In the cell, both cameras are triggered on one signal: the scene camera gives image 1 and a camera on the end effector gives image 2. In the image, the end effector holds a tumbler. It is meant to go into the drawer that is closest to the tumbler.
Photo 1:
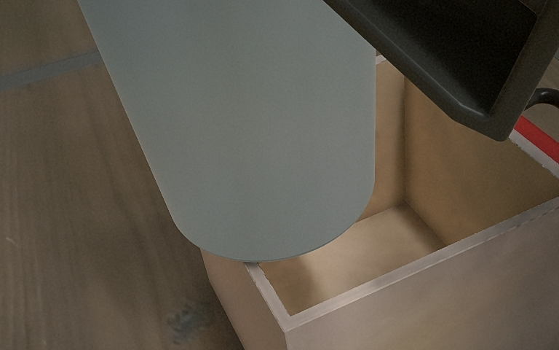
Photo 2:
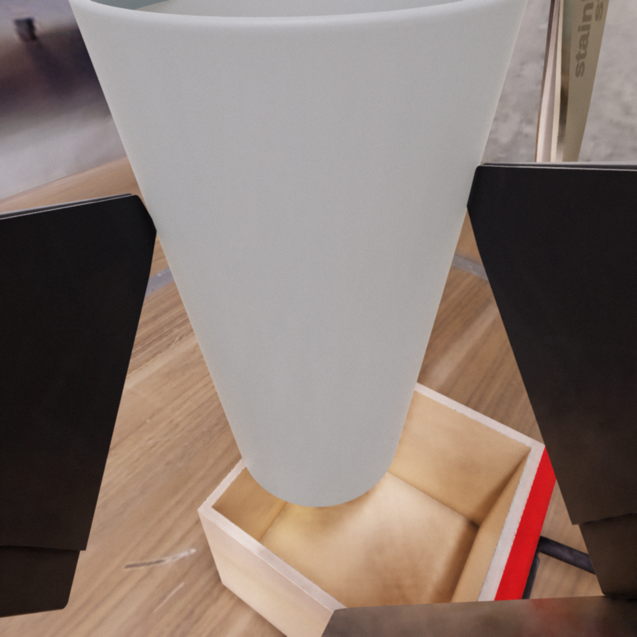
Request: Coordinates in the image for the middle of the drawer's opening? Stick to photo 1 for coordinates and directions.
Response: (357, 160)
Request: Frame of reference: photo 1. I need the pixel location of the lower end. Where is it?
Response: (271, 184)
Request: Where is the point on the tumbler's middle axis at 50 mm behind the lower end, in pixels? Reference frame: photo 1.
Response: (246, 66)
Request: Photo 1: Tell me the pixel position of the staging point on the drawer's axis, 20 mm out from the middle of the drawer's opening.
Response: (354, 116)
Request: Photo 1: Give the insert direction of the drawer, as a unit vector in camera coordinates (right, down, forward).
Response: [0.12, 0.76, 0.64]
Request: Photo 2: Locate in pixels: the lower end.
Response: (318, 431)
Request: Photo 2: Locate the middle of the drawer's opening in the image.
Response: (381, 475)
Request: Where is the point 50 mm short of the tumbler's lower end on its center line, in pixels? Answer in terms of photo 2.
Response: (315, 360)
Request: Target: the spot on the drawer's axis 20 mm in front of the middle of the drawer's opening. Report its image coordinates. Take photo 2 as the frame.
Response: (387, 451)
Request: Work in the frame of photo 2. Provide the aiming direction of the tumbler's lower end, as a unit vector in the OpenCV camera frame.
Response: [0.02, 0.72, 0.70]
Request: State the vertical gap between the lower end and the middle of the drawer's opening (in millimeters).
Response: 4 mm
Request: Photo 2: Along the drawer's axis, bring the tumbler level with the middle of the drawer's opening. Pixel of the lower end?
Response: (318, 435)
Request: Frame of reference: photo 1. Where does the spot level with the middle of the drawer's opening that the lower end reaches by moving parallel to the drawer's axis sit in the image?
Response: (272, 192)
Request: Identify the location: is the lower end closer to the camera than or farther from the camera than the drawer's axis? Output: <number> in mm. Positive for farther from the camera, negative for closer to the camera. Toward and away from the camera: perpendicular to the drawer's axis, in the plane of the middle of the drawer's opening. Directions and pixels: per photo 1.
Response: -12
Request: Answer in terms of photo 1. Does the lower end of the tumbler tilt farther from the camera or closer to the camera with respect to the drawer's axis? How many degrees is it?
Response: farther, 3°
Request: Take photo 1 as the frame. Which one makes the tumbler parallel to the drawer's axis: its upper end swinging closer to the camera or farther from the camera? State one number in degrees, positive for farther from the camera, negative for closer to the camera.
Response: 3
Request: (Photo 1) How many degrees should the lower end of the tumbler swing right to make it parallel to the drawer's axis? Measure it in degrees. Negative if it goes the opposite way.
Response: -1
